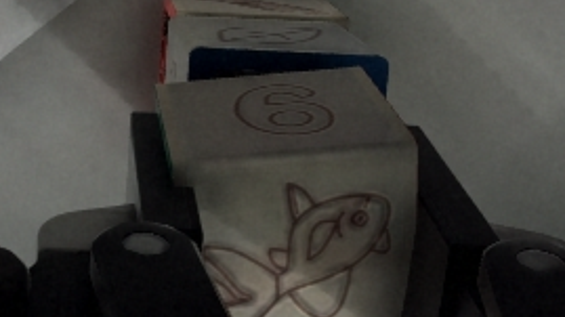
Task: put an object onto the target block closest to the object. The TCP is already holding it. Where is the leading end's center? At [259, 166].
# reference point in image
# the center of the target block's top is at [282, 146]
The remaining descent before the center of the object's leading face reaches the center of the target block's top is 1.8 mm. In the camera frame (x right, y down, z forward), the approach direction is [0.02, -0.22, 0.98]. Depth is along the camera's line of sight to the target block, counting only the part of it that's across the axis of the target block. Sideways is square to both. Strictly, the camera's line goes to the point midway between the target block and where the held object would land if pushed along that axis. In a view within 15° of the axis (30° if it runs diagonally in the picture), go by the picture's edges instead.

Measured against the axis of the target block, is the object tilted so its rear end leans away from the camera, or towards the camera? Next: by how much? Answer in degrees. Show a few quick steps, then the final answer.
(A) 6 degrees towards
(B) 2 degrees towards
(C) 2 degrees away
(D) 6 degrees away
If it were straight, the object would be seen about 19° from end-on
It's seen about 25° from end-on
Its rear end leans 25 - 19 = 6° away from the camera, so its leading end points towards the camera
Final answer: D
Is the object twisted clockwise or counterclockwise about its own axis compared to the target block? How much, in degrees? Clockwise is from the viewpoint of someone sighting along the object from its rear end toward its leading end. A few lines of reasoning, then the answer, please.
Across its leading end, its midline runs from [159, 174] to [360, 158]
Matched to the target block, that would run from [159, 162] to [359, 170]
So it's rolled about 8° counterclockwise
Final answer: 8 degrees counterclockwise
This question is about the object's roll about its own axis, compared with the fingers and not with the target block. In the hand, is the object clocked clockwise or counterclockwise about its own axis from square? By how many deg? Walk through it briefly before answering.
Across its leading end, its midline runs from [159, 174] to [360, 158]
Square in the fingers, that would run from [159, 162] to [359, 170]
So it's rolled about 8° counterclockwise
Final answer: 8 degrees counterclockwise
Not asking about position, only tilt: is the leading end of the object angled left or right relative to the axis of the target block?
right
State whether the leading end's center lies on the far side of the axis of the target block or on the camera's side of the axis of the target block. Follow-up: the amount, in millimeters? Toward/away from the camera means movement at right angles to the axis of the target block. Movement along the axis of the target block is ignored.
0.3 mm to the far side
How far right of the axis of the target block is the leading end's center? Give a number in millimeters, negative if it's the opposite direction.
-4.4
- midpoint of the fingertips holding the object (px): [265, 182]
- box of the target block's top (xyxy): [176, 46, 392, 243]
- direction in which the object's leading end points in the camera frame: [0.01, -0.33, 0.94]
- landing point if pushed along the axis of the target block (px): [257, 163]
